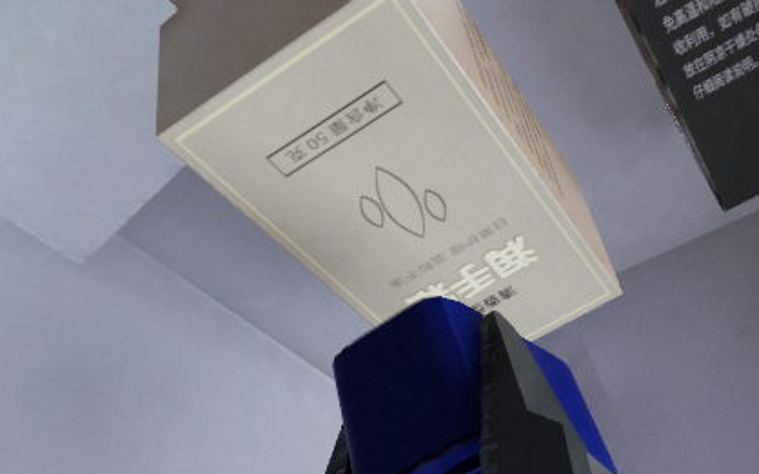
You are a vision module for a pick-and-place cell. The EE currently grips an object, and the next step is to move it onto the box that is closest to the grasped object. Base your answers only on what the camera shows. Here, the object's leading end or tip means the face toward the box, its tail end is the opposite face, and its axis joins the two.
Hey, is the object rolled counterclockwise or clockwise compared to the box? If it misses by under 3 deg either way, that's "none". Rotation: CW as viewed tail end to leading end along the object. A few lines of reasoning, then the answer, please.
Across its leading end, its midline runs from (406, 392) to (514, 326)
Matched to the box, that would run from (401, 390) to (518, 329)
So it's rolled about 7° counterclockwise
Answer: Counterclockwise

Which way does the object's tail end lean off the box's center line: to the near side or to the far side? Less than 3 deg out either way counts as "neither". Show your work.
Leading end at (458, 360)
10 mm back along its center line: (475, 411)
If it were straight, that would be at (470, 407)
The difference has a component of 6.5 px to the far side
At about 3.54 px/mm, that's 6.5 / 3.54 = 1.8 mm
Its tail end leans asin(1.8 / 10) = 10° that way, so its leading end points to the near side
Answer: Far side

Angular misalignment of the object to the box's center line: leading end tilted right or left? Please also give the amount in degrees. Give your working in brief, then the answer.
Leading end at (458, 360)
10 mm back along its center line: (475, 411)
If it were straight, that would be at (470, 407)
The difference has a component of 4.6 px right
At about 6.11 px/mm, that's 4.6 / 6.11 = 0.8 mm
Its tail end leans asin(0.8 / 10) = 5° that way, so its leading end points left
Answer: Left, 5 deg

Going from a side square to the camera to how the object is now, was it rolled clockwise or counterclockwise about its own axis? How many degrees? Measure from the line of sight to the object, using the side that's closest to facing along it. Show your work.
Across its leading end, its midline runs from (406, 392) to (514, 326)
Square to the camera, that would run from (393, 382) to (523, 338)
So it's rolled about 26° counterclockwise
Answer: Counterclockwise, 26 deg

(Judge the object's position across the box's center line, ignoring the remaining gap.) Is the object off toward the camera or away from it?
toward

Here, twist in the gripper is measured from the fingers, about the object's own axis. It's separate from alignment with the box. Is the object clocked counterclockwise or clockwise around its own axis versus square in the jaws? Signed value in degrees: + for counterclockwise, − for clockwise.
0

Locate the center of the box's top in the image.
(424, 228)

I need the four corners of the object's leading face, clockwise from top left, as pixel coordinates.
(317, 357), (435, 280), (576, 362), (476, 419)

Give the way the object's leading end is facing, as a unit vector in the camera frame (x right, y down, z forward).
[-0.28, -0.84, 0.46]

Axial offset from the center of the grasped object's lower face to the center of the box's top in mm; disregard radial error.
38.1 mm

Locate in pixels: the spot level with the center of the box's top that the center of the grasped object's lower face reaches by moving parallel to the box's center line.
(423, 212)
